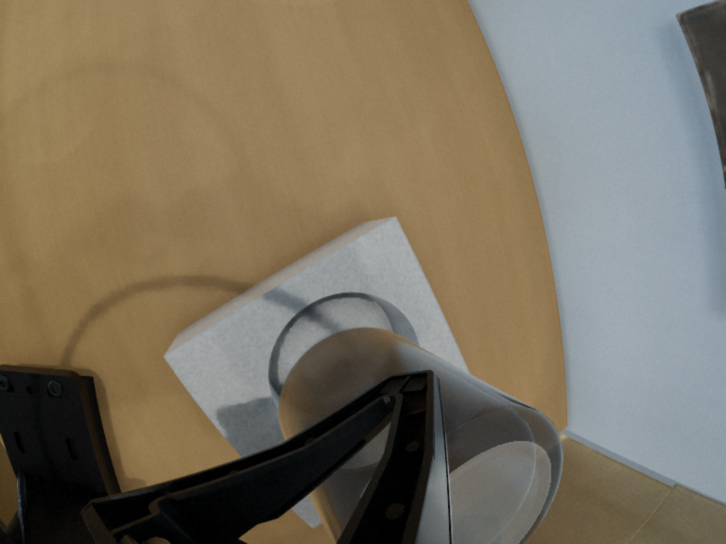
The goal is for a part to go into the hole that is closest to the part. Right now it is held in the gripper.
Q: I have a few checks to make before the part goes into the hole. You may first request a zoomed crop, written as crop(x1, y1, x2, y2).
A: crop(170, 134, 580, 544)
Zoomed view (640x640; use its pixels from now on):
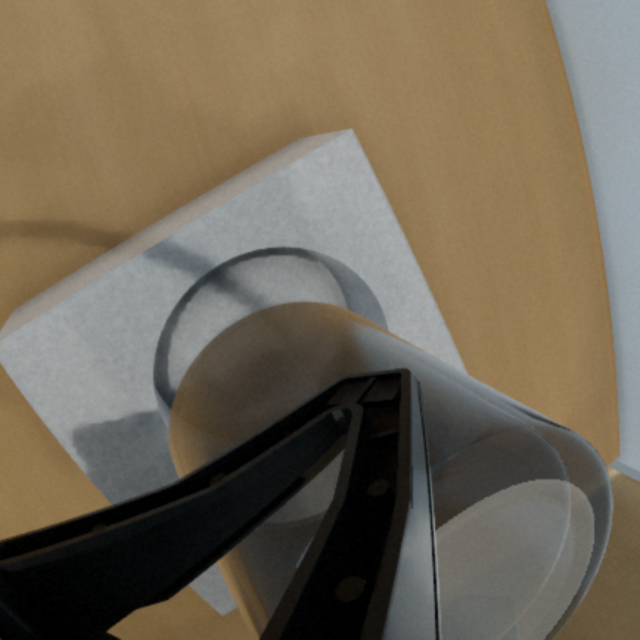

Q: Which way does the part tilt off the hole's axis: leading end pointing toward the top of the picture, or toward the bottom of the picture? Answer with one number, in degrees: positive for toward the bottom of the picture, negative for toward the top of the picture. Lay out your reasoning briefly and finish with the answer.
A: Leading end at (296, 424)
50 mm back along its center line: (381, 515)
If it were straight, that would be at (377, 517)
The difference has a component of 0.7 px toward the top of the picture
At about 3.78 px/mm, that's 0.7 / 3.78 = 0.2 mm
Its tail end leans asin(0.2 / 50) = 0° that way
So: 0

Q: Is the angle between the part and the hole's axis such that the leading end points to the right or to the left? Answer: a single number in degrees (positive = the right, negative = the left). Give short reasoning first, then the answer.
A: Leading end at (296, 424)
50 mm back along its center line: (381, 515)
If it were straight, that would be at (377, 517)
The difference has a component of 4.3 px to the right
At about 4.43 px/mm, that's 4.3 / 4.43 = 1.0 mm
Its tail end leans asin(1.0 / 50) = 1° that way, so its leading end points to the left
So: -1

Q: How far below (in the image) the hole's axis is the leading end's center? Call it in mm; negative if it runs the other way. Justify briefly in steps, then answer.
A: Leading end at (296, 424), hole at (279, 371)
Gap along the axis ≈ 15.9 mm
Pushed straight in, it lands at (279, 404)
Its miss has a component of 32.6 px toward the bottom of the picture
Scale that way ≈ 2.99 px/mm
Offset = 32.6 / 2.99 = 10.9 mm
So: 10.9
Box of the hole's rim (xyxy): [153, 247, 390, 479]
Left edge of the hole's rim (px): (153, 383)
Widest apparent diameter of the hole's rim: 246 px
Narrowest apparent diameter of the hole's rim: 222 px
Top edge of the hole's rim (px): (278, 246)
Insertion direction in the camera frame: [-0.34, -0.06, 0.94]
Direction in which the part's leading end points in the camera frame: [-0.36, -0.06, 0.93]
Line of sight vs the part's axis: 32°
